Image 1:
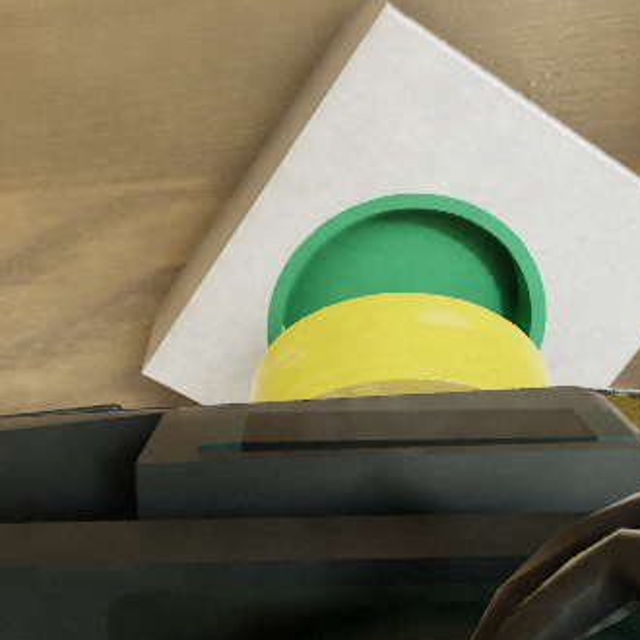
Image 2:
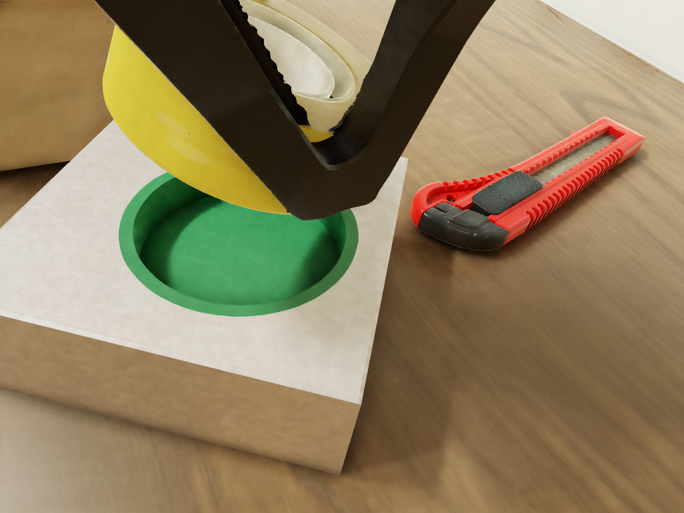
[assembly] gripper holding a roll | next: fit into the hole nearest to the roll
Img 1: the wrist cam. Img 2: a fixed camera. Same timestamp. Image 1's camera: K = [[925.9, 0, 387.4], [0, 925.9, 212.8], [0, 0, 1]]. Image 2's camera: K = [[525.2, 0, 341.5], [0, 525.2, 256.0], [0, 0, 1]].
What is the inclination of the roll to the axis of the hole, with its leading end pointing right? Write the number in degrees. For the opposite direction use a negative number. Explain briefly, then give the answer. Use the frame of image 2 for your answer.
Leading end at (239, 124)
10 mm back along its center line: (257, 84)
If it were straight, that would be at (239, 79)
The difference has a component of 18.4 px right
At about 5.1 px/mm, that's 18.4 / 5.1 = 3.6 mm
Its tail end leans asin(3.6 / 10) = 21° that way, so its leading end points left
=> -21

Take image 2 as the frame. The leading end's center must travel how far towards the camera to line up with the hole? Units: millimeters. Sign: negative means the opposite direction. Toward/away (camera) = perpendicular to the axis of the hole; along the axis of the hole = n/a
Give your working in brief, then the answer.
Image 2: leading end at (239, 124), hole at (242, 224)
Image 1: leading end at (401, 397), hole at (409, 325)
Let g be the gap along the axis, d the offset away from image 2's camera, and s the offset to the right in image 2
s ≈ -0.6 mm
In image 2 it looks 21.1 mm out along the axis: 0.75 g + 0.66 d = 21.1
In image 1 it looks -5.6 mm across the axis (right is positive): 0.84 d - 0.54 s = -5.6
Solving: g = 34.3 mm, d = -7.1 mm
=> -7.1

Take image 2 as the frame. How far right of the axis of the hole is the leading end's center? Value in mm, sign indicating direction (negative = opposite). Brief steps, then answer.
Leading end at (239, 124), hole at (242, 224)
Gap along the axis ≈ 34.5 mm
Pushed straight in, it lands at (240, 242)
Its miss has a component of 2.2 px left
Scale that way ≈ 3.88 px/mm
Offset = 2.2 / 3.88 = 0.6 mm
=> -0.6
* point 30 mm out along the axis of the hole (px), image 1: (432, 394)
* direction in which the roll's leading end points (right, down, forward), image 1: [-0.02, -0.63, 0.77]
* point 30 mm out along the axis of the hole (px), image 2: (242, 125)
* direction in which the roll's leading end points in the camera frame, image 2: [-0.47, 0.66, 0.58]
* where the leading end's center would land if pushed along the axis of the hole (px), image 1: (379, 317)

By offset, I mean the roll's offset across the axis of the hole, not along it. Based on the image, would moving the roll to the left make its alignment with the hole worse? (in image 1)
Yes

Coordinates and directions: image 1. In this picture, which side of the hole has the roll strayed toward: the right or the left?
It has strayed toward the left.
